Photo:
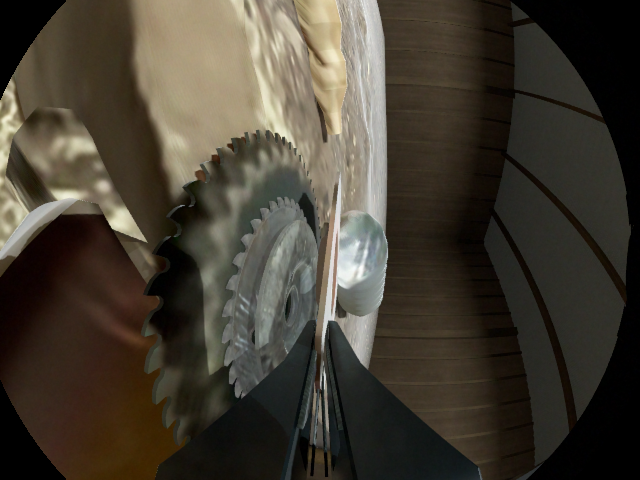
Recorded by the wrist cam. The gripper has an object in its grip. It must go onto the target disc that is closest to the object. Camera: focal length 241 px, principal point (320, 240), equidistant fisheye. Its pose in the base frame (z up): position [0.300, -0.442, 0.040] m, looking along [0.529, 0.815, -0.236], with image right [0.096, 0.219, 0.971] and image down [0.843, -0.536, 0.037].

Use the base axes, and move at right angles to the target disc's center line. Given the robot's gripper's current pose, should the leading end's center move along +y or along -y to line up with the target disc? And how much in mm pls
22.8 mm -y

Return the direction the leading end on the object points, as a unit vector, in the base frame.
[-0.08, -0.10, -0.99]

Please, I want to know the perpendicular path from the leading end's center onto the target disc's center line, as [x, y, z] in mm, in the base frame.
[3.9, -22.8, 0.0]

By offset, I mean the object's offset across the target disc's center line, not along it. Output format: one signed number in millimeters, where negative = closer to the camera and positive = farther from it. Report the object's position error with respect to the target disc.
13.4

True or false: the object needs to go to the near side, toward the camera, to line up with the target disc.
True

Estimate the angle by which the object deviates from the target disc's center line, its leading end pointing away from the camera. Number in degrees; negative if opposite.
-7

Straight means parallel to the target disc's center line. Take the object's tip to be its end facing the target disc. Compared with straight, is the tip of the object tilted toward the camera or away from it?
The tip is tilted 7° toward the camera.
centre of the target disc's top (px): (301, 304)
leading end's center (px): (320, 271)
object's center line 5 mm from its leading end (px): (329, 272)
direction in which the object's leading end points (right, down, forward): [-0.99, -0.06, 0.11]
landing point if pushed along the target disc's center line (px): (311, 270)
